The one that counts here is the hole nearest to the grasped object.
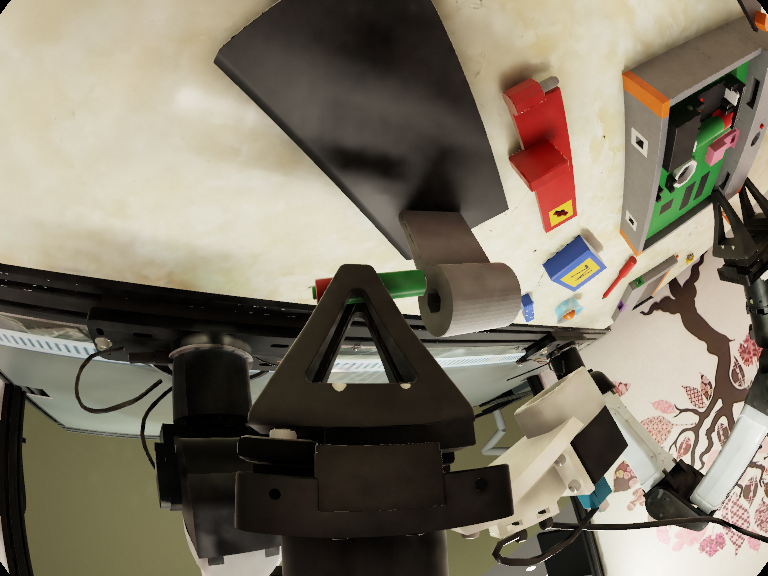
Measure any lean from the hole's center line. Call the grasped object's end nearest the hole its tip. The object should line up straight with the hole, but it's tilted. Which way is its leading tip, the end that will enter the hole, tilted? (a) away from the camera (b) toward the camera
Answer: b
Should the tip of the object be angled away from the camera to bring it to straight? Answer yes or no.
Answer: yes
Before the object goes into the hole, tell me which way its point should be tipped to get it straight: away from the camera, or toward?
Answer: Away
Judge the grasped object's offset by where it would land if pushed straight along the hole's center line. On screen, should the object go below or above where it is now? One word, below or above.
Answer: below
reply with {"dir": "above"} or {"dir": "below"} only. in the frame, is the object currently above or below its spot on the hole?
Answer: {"dir": "above"}
